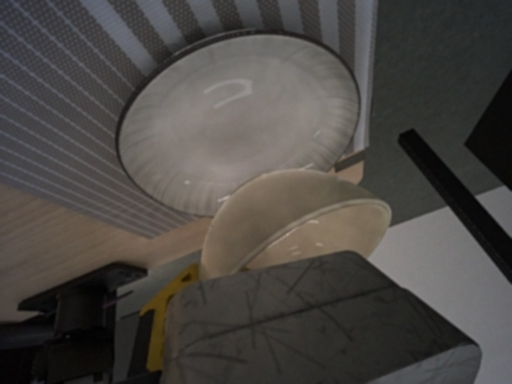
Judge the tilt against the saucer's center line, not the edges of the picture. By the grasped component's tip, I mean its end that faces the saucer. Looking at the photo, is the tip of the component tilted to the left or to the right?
To the left.
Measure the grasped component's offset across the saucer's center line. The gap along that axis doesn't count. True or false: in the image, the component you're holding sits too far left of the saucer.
True
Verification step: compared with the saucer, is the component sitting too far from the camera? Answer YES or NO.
YES
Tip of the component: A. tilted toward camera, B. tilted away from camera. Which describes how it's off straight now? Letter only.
B
